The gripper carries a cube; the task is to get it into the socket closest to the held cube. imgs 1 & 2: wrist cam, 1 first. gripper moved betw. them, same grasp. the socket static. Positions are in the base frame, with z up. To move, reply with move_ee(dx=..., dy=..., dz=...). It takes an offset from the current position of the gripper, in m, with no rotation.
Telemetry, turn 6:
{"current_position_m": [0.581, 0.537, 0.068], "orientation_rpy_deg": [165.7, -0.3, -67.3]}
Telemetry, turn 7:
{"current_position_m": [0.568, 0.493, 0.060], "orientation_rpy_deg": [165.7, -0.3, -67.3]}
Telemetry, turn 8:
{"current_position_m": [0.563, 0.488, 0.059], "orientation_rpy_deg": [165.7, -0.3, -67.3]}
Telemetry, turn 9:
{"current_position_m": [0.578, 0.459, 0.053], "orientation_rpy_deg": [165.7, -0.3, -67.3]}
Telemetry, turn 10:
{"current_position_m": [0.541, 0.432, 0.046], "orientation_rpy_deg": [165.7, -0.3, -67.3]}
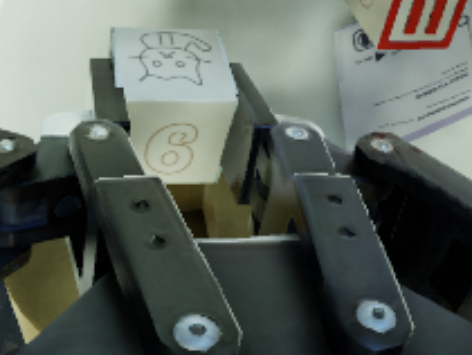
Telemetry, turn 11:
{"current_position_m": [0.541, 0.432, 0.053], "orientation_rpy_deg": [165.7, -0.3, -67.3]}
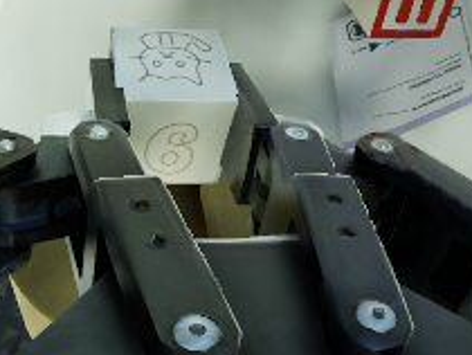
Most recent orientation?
[165.7, -0.3, -67.3]
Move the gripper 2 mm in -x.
move_ee(dx=-0.002, dy=0.000, dz=0.000)
